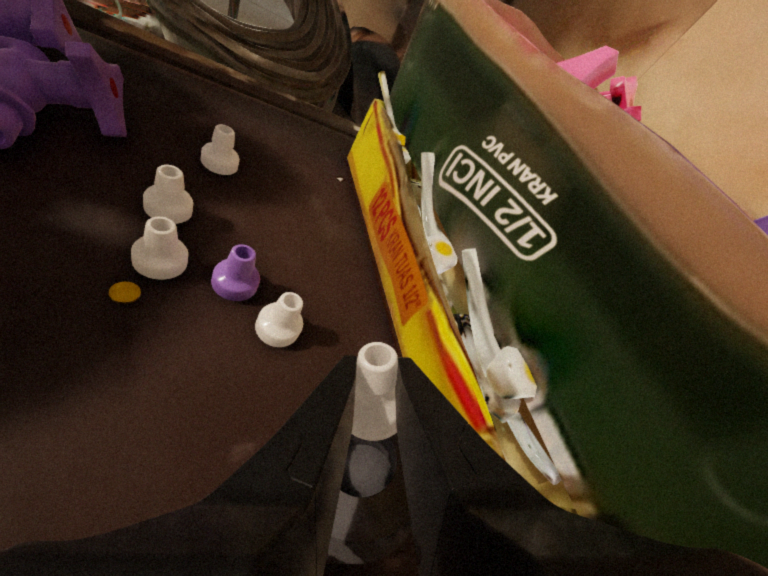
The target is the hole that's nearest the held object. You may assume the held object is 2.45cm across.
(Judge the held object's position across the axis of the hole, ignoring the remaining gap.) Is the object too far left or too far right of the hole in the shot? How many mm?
Right, 2.4 mm
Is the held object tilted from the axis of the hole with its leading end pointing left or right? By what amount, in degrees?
0°
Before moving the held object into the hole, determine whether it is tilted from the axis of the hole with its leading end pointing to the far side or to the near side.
Near side
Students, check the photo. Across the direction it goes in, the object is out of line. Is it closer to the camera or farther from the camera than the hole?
Farther
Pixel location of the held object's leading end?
(372, 408)
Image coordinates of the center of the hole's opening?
(362, 457)
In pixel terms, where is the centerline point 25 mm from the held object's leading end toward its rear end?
(377, 362)
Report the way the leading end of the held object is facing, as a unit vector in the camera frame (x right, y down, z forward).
[-0.07, 0.80, 0.60]
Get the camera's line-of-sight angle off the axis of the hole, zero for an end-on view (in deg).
24°
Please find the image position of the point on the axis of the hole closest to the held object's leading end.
(364, 431)
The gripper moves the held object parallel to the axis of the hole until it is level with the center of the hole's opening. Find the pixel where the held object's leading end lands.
(370, 435)
